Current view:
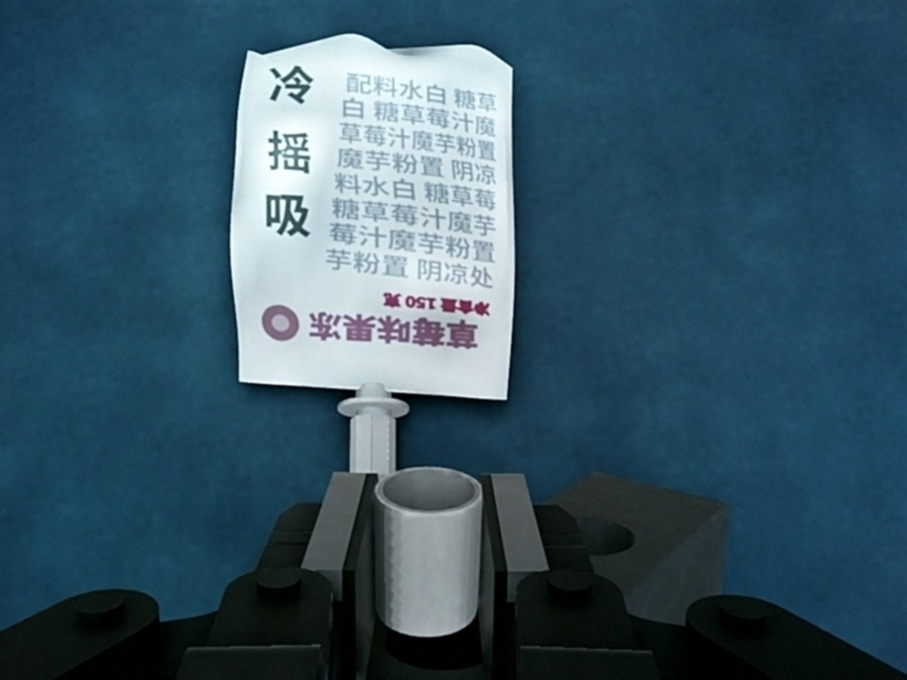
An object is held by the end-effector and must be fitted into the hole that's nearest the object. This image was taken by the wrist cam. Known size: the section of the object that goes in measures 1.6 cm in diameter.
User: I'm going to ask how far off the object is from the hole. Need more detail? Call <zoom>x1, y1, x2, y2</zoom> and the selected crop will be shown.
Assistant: <zoom>280, 360, 600, 680</zoom>
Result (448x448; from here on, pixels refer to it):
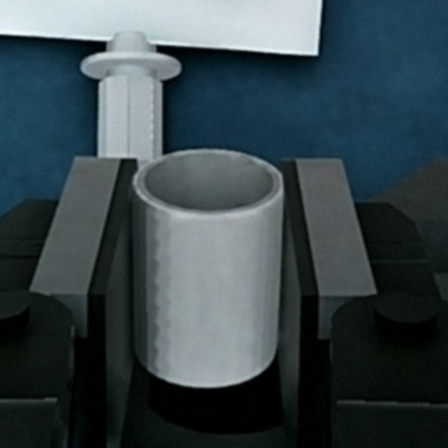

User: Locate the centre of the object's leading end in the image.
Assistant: (205, 348)

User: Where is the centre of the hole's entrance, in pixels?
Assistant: (227, 389)

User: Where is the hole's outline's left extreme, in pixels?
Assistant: (143, 388)

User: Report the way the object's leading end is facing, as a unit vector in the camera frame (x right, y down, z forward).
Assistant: [-0.03, 0.95, 0.30]

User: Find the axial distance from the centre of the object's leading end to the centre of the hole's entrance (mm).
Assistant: 9.6 mm

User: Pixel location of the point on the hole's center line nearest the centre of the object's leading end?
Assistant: (229, 314)

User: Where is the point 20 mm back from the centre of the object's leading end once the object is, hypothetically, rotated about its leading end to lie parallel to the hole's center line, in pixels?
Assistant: (208, 177)

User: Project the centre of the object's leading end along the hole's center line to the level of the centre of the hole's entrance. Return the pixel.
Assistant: (203, 427)

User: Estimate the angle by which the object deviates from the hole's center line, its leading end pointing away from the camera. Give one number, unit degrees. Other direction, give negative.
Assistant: 5.2

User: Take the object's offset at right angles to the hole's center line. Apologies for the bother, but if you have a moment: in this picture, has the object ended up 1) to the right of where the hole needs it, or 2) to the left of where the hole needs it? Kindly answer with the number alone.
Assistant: 2

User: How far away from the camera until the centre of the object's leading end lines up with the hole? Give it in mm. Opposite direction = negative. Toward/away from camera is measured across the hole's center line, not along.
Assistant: 8.4

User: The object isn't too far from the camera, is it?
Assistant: No, it isn't.

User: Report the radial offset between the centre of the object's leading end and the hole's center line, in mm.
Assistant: 8.8 mm
